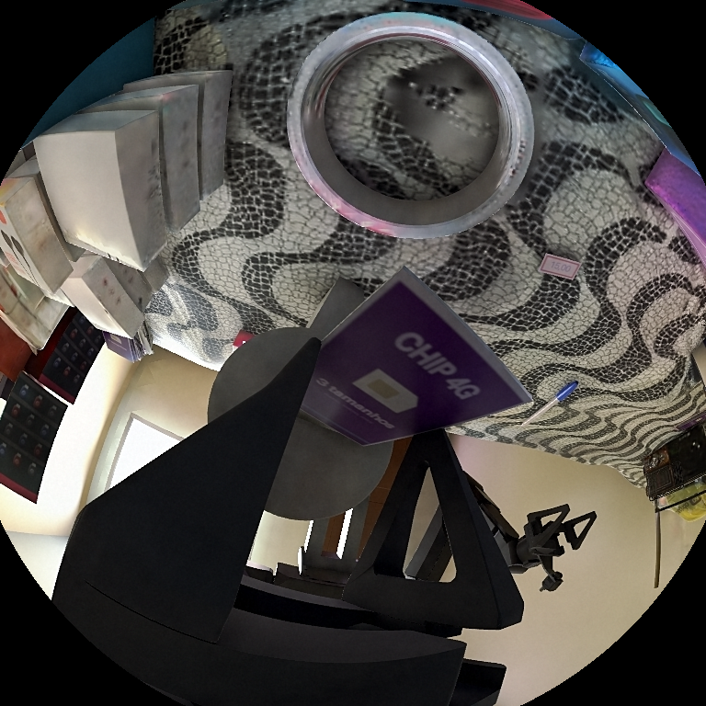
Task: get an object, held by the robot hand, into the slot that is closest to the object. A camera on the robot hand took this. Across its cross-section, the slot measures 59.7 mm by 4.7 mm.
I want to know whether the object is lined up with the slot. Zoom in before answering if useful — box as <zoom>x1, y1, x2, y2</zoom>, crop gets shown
<zoom>230, 230, 550, 550</zoom>
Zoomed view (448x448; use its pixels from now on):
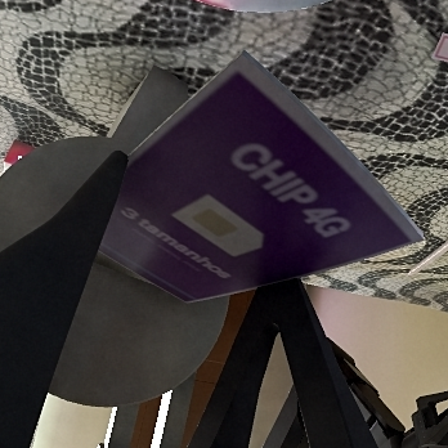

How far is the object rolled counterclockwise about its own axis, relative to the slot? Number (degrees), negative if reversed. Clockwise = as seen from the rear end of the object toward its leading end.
-9.5

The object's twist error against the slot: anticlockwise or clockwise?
The twist error is clockwise.

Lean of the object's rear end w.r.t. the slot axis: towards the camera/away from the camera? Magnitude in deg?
3.8° away

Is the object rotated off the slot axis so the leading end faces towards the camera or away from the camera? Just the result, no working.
Towards
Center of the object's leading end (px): [126, 265]
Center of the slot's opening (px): [115, 264]
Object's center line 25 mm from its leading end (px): [162, 250]
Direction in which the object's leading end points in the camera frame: [-0.54, 0.38, 0.75]
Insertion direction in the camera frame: [-0.48, 0.38, 0.79]
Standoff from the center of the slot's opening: 8 mm
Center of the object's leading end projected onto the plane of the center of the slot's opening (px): [118, 269]
